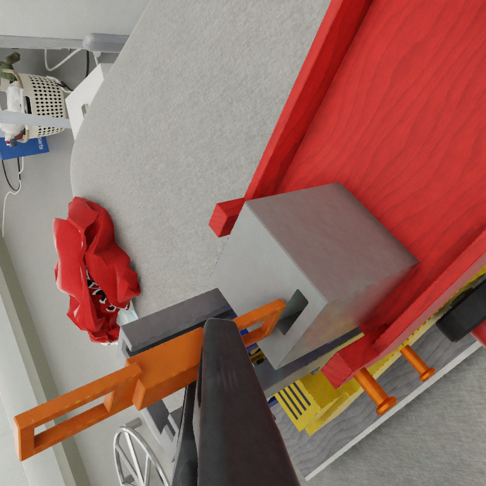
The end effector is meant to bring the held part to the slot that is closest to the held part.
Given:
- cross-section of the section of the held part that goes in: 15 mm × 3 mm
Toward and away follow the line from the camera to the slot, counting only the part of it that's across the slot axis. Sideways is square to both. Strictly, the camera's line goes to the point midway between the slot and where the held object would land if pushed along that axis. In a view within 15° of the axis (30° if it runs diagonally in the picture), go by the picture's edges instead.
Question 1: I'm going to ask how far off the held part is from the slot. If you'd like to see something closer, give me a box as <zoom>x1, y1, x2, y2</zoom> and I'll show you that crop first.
<zoom>90, 220, 340, 470</zoom>
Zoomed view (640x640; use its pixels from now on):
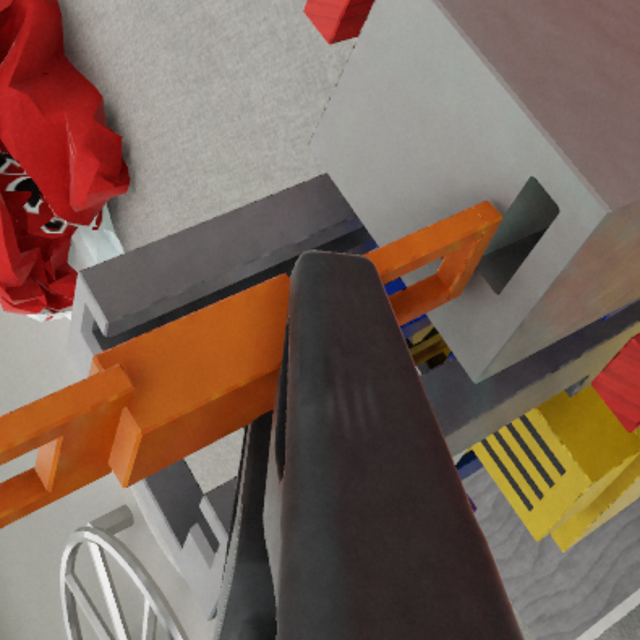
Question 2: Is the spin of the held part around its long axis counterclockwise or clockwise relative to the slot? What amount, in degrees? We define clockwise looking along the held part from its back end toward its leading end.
counterclockwise, 4°
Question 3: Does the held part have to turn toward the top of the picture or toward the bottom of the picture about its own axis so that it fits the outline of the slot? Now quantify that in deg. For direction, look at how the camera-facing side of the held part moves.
down, 4°
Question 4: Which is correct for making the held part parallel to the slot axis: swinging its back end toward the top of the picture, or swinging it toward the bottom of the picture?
up
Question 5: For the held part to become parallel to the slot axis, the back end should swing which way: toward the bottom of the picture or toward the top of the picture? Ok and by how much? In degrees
up, 2°
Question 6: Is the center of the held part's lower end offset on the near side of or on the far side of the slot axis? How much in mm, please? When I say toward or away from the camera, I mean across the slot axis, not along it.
far side, 6.3 mm
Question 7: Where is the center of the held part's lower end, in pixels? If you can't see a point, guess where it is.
(474, 248)
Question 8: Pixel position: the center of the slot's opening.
(514, 237)
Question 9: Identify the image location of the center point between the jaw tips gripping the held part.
(275, 305)
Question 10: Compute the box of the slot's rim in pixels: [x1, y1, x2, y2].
[471, 173, 561, 296]
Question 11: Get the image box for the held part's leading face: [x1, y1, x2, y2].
[445, 197, 505, 296]
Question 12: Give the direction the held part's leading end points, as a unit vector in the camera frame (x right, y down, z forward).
[0.75, -0.24, 0.62]
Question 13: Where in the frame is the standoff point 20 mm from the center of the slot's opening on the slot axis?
(377, 297)
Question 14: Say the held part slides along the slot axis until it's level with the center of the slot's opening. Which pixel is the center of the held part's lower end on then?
(480, 246)
